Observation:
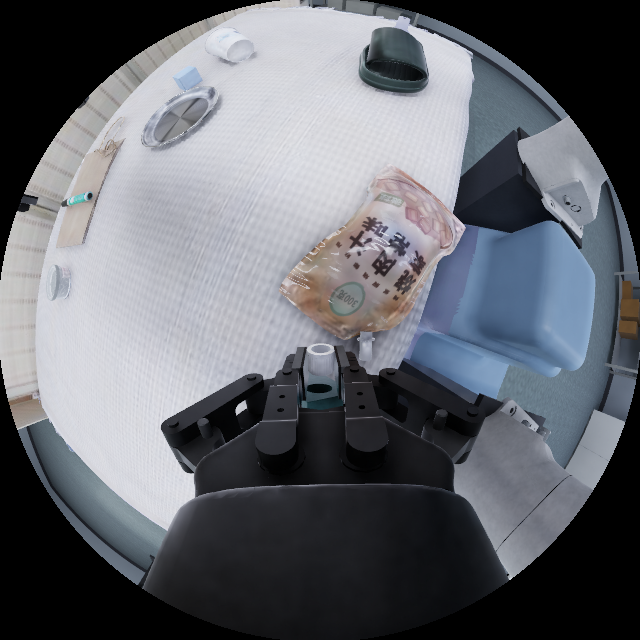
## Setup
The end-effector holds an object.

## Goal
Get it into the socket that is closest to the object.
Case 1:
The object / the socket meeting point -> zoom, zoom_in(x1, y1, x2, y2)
zoom_in(270, 330, 370, 430)
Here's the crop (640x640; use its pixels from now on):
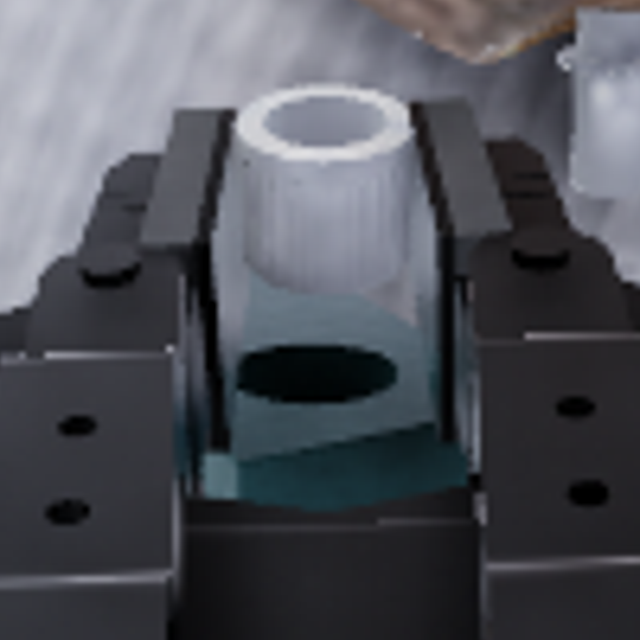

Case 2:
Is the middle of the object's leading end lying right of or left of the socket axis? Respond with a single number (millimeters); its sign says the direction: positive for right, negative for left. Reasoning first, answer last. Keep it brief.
Leading end at (327, 255), socket at (312, 372)
Gap along the axis ≈ 14.2 mm
Pushed straight in, it lands at (326, 373)
Its miss has a component of 14.5 px right
Scale that way ≈ 8.8 px/mm
Offset = 14.5 / 8.8 = 1.6 mm
Final answer: 1.6

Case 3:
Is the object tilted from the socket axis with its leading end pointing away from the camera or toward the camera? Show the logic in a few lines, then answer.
If it were straight, the object would be seen about 74° from end-on
It's seen about 60° from end-on
Its back end leans 74 - 60 = 14° toward the camera, so its leading end points away from the camera
Final answer: away
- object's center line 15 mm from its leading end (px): (325, 134)
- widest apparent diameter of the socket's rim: 174 px
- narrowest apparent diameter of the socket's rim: 60 px
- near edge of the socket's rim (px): (311, 404)
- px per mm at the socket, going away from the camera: 3.0
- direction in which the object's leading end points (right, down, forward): [0.01, 0.96, 0.29]
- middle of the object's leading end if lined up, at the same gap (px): (312, 253)
